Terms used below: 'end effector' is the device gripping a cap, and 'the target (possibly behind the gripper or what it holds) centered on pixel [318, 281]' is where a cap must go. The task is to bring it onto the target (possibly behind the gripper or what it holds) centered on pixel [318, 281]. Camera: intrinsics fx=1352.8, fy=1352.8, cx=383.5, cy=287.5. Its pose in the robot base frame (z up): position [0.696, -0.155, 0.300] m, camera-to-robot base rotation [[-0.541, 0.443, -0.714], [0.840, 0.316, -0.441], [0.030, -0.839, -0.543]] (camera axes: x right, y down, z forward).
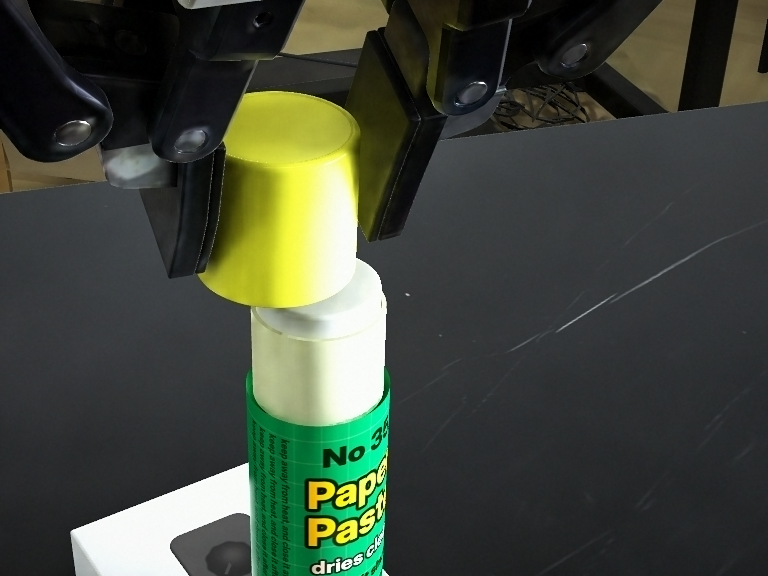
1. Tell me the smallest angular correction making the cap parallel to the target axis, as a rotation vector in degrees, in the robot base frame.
[2, 0, 0]
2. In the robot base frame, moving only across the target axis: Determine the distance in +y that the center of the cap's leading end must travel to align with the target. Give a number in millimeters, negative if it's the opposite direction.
3.2
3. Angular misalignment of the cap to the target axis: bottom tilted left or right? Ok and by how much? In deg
Left, 1.2°
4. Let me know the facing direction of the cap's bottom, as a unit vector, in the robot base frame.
[0.00, -0.03, -1.00]
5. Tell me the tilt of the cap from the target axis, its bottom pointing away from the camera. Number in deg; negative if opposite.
1.2
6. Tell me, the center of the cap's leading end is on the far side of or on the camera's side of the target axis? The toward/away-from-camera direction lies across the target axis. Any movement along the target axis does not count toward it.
Camera's side
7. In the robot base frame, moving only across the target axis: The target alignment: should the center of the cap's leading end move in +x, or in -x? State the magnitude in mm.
-x, 9.7 mm
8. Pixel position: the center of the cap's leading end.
(275, 262)
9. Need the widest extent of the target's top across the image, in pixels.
126 px
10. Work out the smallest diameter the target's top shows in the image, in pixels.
68 px
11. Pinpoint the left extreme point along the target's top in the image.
(255, 281)
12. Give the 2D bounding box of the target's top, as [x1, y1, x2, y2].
[255, 248, 381, 316]
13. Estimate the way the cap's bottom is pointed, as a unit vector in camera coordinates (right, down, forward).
[-0.05, 0.83, 0.56]
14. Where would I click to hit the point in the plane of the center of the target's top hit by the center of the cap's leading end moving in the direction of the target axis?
(276, 298)
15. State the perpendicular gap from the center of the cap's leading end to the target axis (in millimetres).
10.2 mm
